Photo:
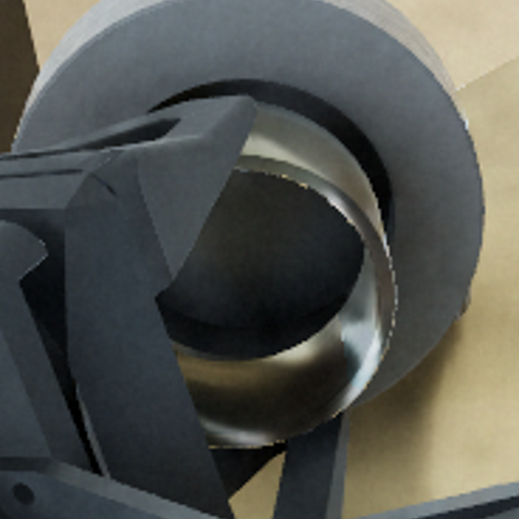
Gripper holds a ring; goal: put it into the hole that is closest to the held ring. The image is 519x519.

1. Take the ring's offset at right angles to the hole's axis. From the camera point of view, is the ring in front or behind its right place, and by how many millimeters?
In front, 1.1 mm
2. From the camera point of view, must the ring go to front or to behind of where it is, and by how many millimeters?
To behind, 1.1 mm
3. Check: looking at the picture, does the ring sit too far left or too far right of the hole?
Too far left
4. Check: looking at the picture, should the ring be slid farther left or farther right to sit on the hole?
Farther right
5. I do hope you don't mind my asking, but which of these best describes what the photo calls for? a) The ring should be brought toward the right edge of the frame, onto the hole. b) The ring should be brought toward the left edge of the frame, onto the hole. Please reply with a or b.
a
